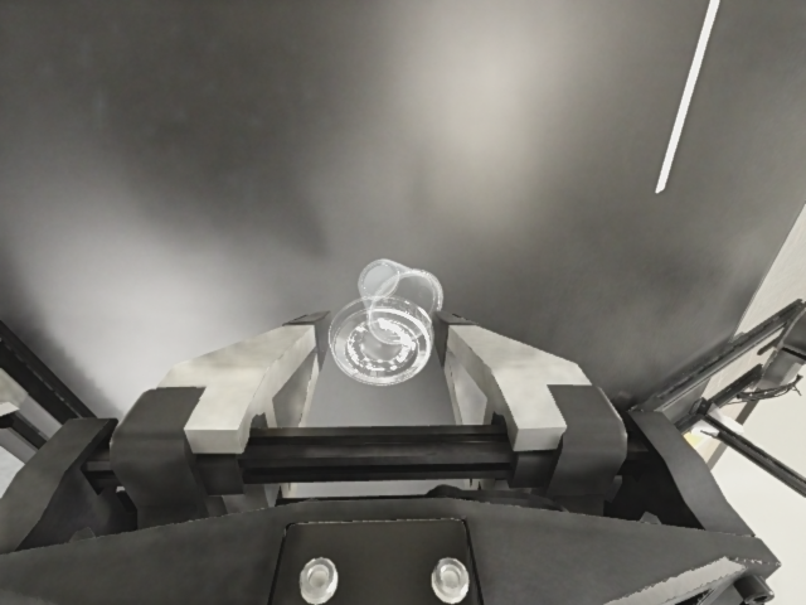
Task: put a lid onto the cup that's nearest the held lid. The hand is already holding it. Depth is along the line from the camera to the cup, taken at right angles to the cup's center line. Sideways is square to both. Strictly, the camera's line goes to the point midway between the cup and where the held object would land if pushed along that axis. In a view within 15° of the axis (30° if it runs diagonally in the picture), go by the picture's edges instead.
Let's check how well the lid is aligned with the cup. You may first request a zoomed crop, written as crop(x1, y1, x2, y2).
crop(210, 180, 500, 470)
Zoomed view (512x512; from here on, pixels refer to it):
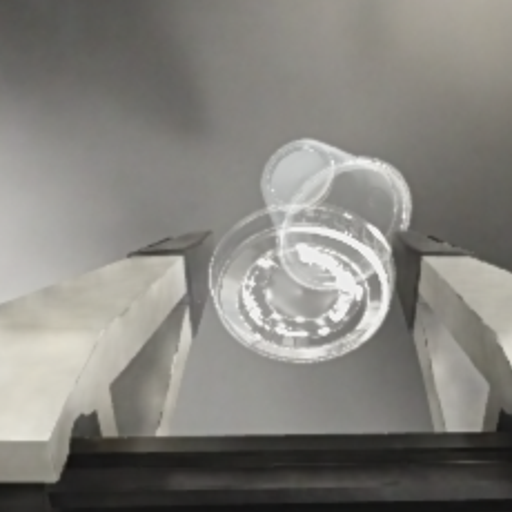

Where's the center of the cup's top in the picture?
(348, 228)

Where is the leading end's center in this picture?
(303, 280)

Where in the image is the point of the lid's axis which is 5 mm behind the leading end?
(303, 293)

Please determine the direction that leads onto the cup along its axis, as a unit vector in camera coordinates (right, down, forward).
[-0.45, -0.47, 0.76]

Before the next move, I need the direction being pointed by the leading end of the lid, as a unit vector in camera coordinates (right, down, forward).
[-0.05, -0.53, 0.85]

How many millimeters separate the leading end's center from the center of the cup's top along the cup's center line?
17.2 mm

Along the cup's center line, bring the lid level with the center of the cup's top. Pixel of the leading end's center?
(277, 246)

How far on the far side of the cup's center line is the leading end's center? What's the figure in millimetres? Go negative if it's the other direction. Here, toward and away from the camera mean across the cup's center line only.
-11.9

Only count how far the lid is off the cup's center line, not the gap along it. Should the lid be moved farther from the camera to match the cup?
Yes

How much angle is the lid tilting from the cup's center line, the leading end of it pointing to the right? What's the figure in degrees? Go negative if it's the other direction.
21

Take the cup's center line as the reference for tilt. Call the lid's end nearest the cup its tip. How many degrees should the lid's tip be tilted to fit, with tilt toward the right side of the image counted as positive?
-21°
